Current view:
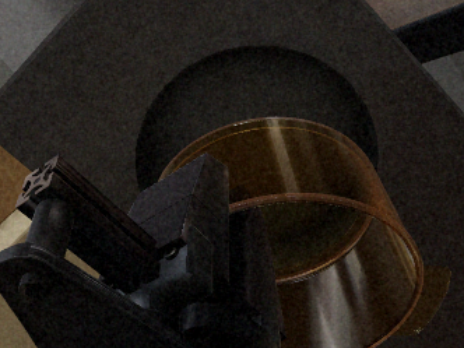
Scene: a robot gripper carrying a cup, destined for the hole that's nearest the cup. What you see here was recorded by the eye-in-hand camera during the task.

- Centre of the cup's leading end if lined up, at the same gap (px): [258, 181]

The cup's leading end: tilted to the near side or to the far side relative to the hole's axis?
Near side

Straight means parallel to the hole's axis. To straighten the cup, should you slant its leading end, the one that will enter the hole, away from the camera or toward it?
away
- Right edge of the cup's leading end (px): [377, 190]

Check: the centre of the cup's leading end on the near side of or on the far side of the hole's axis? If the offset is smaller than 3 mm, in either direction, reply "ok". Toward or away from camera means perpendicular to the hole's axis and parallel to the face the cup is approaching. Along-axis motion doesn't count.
Far side

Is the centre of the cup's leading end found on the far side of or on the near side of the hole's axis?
Far side
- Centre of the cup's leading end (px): [264, 208]

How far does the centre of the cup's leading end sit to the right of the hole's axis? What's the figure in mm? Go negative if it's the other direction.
1

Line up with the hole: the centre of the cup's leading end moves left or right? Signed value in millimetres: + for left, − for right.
1
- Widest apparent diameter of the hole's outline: 243 px
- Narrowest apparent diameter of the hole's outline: 223 px
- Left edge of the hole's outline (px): [137, 183]
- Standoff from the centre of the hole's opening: 13 mm
